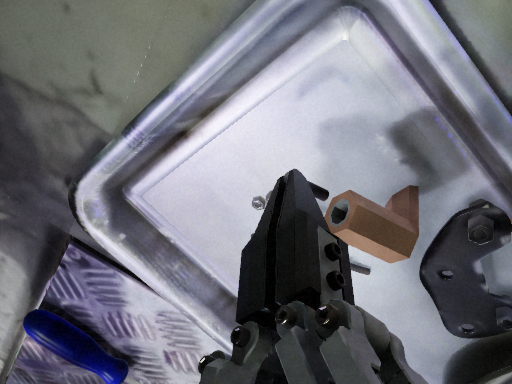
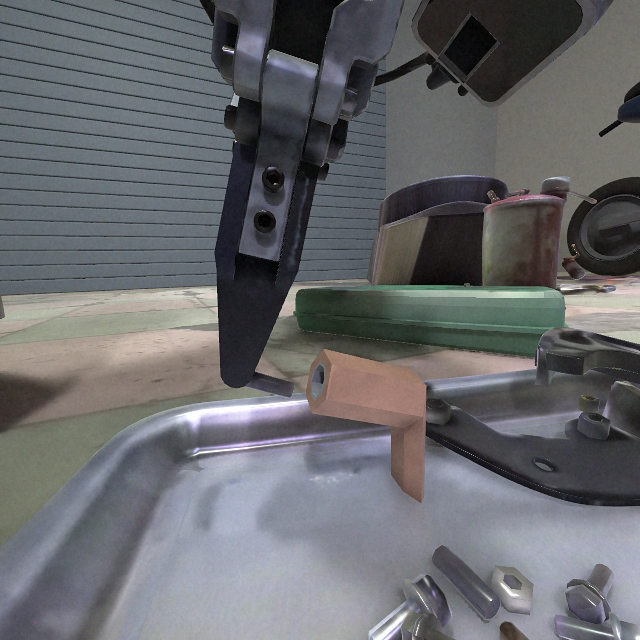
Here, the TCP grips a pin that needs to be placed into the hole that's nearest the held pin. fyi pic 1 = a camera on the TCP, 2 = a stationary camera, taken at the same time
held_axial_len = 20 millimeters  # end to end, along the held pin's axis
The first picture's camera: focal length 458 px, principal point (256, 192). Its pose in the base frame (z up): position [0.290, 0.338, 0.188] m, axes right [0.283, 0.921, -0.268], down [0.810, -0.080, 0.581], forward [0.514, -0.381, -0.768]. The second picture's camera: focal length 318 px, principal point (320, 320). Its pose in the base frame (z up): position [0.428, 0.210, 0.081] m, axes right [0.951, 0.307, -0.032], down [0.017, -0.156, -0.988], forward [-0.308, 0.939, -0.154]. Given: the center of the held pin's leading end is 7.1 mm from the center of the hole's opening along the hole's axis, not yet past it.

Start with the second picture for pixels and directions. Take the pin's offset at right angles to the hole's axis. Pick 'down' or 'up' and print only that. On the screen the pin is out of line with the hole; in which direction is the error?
down
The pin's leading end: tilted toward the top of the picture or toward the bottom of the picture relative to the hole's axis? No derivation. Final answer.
down
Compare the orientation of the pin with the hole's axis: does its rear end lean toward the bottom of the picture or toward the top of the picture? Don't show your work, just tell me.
up
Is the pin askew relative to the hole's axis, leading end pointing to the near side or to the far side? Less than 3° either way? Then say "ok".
ok
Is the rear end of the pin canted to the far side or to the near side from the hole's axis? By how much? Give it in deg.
1° to the far side
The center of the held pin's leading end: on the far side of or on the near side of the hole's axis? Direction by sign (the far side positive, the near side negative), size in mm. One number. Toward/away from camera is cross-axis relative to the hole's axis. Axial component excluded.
+1.7
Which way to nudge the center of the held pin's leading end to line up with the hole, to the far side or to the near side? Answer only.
near side
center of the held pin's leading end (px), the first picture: (325, 195)
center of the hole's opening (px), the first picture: (339, 212)
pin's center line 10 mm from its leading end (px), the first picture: (306, 186)
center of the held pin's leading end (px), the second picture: (291, 390)
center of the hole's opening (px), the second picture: (317, 380)
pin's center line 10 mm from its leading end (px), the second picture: (260, 381)
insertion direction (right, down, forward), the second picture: [0.91, 0.25, 0.34]
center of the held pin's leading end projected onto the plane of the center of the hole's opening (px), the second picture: (312, 394)
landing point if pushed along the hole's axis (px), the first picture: (338, 202)
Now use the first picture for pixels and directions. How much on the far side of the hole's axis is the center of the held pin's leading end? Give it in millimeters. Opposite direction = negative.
+3.4
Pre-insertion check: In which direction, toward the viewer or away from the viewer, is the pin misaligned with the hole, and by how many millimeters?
Away from the viewer, 3.4 mm
